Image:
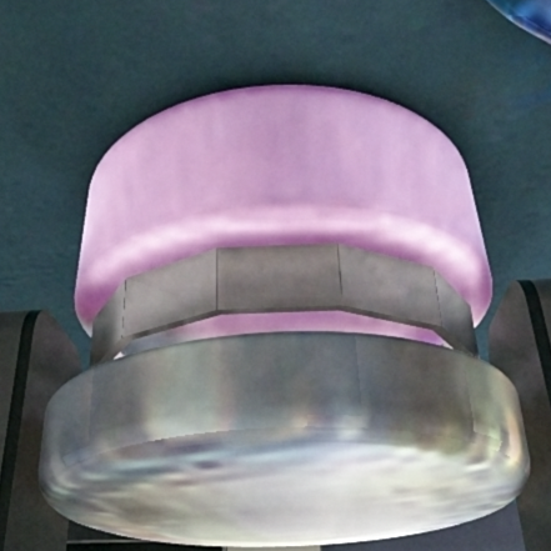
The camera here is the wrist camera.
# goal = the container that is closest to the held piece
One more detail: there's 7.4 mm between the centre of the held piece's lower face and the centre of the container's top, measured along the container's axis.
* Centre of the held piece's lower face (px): (280, 423)
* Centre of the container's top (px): (282, 384)
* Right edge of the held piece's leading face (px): (514, 414)
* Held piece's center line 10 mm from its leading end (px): (283, 502)
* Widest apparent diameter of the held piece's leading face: 472 px
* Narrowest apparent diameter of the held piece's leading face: 149 px
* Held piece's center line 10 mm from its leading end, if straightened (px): (283, 502)
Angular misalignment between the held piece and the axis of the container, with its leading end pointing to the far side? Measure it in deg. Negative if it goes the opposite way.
1
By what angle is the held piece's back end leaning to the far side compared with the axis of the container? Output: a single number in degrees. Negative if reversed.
-1
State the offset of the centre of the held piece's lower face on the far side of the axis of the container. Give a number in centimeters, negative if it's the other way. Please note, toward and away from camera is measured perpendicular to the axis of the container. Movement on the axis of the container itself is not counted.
-0.6
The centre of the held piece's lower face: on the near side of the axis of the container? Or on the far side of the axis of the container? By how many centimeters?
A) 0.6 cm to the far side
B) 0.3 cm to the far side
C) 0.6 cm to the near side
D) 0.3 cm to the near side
C
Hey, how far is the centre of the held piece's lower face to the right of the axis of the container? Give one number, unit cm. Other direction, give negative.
0.0
